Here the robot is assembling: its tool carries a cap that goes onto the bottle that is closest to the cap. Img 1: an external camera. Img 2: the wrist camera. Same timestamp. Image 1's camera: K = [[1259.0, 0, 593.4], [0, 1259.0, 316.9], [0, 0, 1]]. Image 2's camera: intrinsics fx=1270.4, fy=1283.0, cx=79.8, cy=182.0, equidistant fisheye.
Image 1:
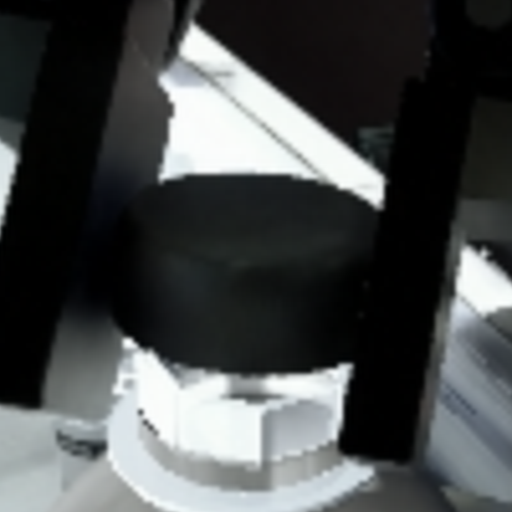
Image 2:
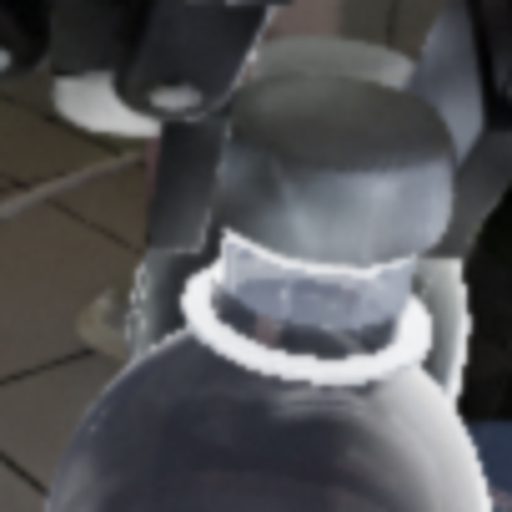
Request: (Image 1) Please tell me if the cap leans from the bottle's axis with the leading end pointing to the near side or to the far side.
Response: near side
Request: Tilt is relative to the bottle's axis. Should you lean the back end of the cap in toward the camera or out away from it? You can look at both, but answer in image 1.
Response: toward
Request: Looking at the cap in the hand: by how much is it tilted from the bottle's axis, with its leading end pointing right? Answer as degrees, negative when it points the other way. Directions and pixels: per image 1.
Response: -3
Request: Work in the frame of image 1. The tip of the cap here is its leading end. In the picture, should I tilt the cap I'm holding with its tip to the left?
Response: No
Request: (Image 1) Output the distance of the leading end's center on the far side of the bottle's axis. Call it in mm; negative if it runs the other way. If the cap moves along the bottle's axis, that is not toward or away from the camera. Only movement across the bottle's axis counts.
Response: 0.6
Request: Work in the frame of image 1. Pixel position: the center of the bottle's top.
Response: (254, 345)
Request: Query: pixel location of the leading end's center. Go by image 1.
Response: (255, 312)
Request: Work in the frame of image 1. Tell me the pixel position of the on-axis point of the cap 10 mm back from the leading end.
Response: (260, 228)
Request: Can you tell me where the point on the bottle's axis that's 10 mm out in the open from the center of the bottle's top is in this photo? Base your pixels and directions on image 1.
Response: (253, 267)
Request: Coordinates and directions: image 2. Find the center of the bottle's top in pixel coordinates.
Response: (320, 232)
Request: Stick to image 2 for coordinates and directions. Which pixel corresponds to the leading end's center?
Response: (325, 203)
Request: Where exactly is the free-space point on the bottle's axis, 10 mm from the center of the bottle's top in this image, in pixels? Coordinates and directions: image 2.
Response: (332, 155)
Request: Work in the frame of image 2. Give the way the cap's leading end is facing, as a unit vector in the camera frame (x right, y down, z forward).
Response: [-0.04, 0.88, 0.46]
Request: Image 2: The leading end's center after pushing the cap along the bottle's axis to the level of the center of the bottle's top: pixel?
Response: (320, 234)
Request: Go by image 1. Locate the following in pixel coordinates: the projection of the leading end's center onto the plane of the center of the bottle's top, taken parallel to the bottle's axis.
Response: (256, 342)
